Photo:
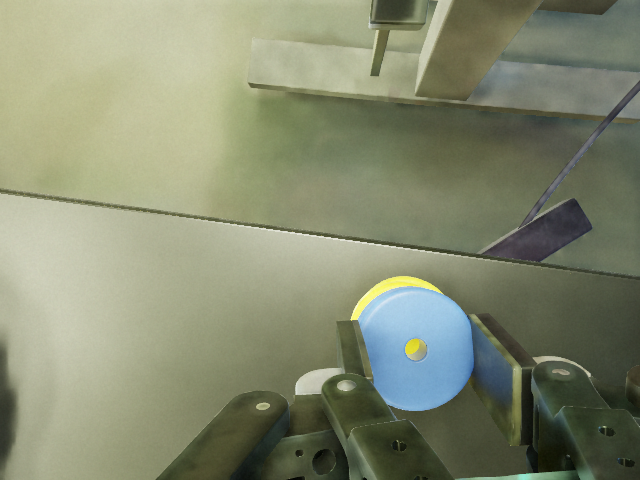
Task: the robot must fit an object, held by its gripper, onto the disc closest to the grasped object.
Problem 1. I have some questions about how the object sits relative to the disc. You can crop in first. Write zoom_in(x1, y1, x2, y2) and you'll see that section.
zoom_in(340, 260, 520, 440)
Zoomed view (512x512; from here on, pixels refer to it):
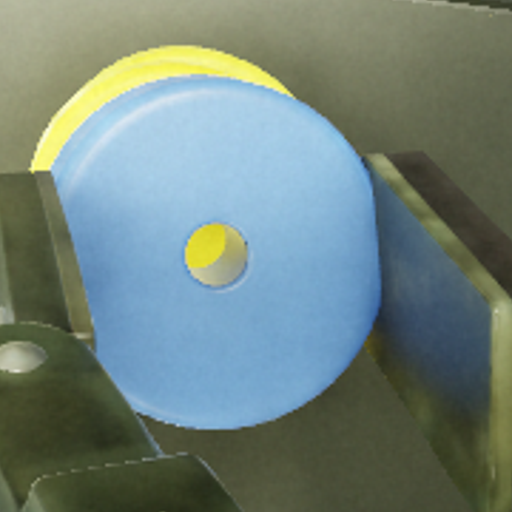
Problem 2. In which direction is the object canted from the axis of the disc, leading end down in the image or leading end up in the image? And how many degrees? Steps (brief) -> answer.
Leading end at (196,238)
10 mm back along its center line: (215,254)
If it were straight, that would be at (207,255)
The difference has a component of 0.9 px up in the image
At about 9.71 px/mm, that's 0.9 / 9.71 = 0.1 mm
Its tail end leans asin(0.1 / 10) = 1° that way, so its leading end points down in the image
=> 1° down
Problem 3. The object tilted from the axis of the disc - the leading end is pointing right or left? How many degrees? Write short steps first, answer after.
Leading end at (196,238)
10 mm back along its center line: (215,254)
If it were straight, that would be at (207,255)
The difference has a component of 8.4 px right
At about 9.75 px/mm, that's 8.4 / 9.75 = 0.9 mm
Its tail end leans asin(0.9 / 10) = 5° that way, so its leading end points left
=> 5° left
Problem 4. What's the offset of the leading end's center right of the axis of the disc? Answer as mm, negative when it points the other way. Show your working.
Leading end at (196,238), disc at (176,212)
Gap along the axis ≈ 19.2 mm
Pushed straight on, it lands at (178,211)
Its miss has a component of 3.0 px right
Scale that way ≈ 8.24 px/mm
Offset = 3.0 / 8.24 = 0.4 mm
=> 0.4
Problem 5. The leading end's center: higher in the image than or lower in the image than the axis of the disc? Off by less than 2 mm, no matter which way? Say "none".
none
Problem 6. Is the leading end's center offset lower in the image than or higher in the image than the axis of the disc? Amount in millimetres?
0.1 mm higher
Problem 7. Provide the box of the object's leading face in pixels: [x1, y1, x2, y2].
[32, 73, 359, 404]
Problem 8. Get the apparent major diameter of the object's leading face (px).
332
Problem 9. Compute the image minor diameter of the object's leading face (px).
326
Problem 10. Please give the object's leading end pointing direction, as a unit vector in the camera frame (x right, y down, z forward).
[-0.04, 0.03, 1.00]
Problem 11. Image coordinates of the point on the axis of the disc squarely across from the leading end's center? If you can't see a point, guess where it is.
(193,239)
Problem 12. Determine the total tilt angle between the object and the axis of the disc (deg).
5
